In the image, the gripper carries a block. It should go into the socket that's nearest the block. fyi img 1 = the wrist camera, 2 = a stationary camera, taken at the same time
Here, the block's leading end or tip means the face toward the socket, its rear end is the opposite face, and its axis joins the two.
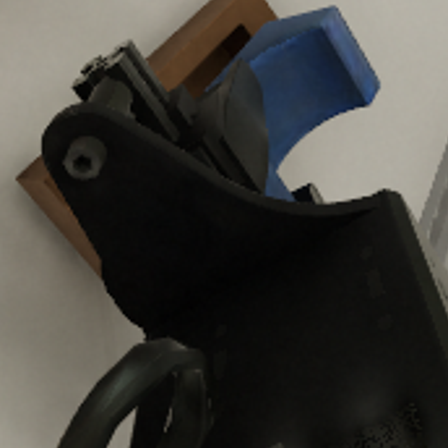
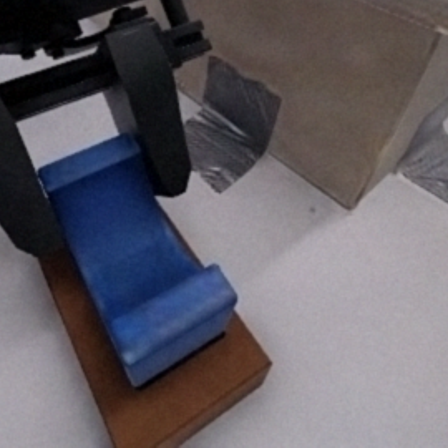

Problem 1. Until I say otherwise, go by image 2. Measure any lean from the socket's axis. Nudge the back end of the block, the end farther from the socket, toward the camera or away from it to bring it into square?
Away from it

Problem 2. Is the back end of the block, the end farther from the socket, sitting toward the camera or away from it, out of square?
Toward the camera

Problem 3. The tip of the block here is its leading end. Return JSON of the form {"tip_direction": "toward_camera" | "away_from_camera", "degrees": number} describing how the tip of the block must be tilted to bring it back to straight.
{"tip_direction": "toward_camera", "degrees": 7}

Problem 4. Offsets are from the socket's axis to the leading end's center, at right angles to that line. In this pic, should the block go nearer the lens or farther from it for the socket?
Farther
